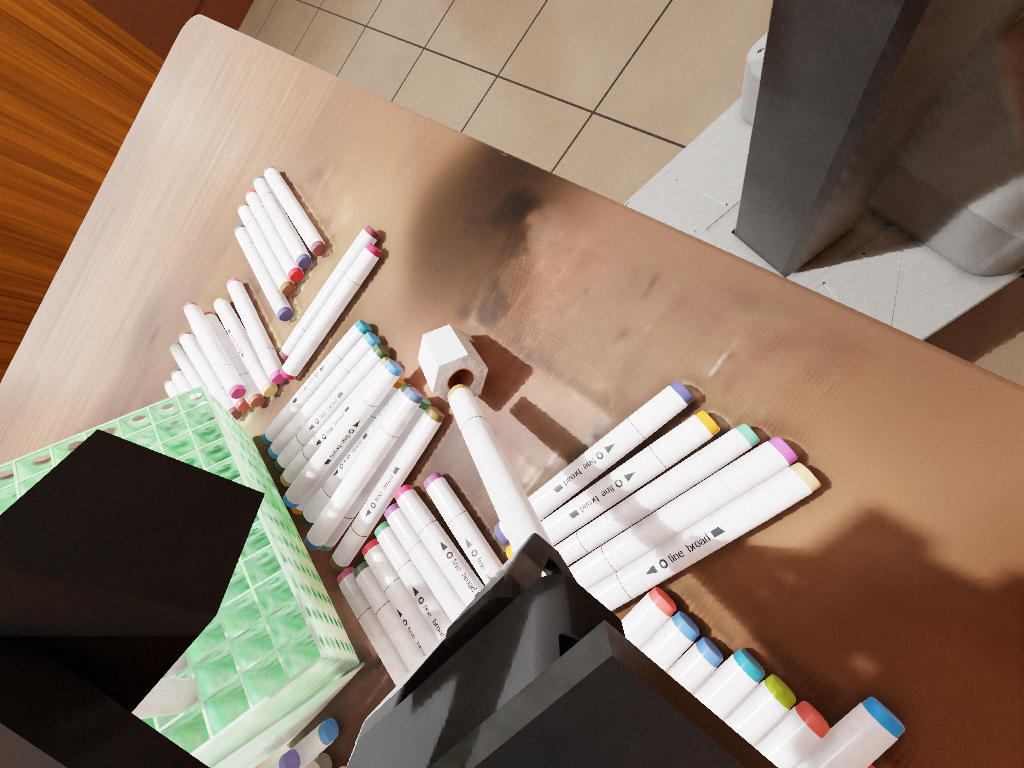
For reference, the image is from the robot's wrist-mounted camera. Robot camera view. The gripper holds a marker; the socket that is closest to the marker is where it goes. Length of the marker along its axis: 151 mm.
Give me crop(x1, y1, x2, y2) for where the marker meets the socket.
crop(400, 350, 520, 470)
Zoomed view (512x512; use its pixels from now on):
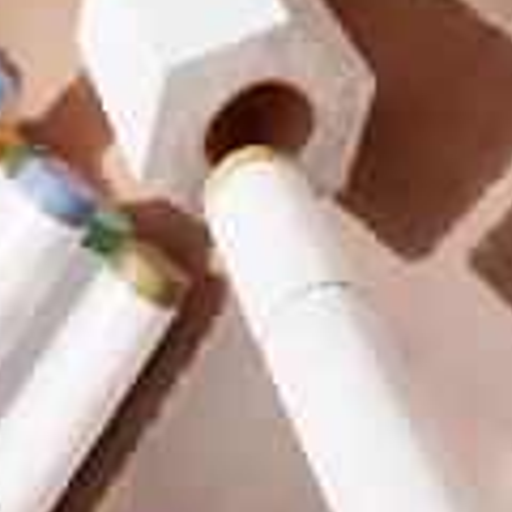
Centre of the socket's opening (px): (259, 131)
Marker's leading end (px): (245, 182)
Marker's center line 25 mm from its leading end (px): (293, 280)
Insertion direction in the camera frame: [-0.38, -0.53, 0.76]
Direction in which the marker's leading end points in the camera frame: [-0.37, -0.54, 0.75]
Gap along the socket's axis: 5.0 mm
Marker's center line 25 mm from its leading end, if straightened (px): (295, 279)
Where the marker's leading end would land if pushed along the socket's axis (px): (236, 164)
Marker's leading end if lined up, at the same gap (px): (268, 149)
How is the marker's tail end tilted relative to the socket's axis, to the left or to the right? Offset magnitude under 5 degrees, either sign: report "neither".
neither
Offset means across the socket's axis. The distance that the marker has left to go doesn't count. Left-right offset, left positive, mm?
5.4 mm
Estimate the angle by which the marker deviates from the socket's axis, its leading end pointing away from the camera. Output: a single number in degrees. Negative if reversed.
-0.2
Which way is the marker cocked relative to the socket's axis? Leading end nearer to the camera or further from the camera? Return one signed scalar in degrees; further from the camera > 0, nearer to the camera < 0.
-0.2
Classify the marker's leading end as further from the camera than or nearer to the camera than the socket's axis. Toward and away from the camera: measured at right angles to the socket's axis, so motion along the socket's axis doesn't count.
Further
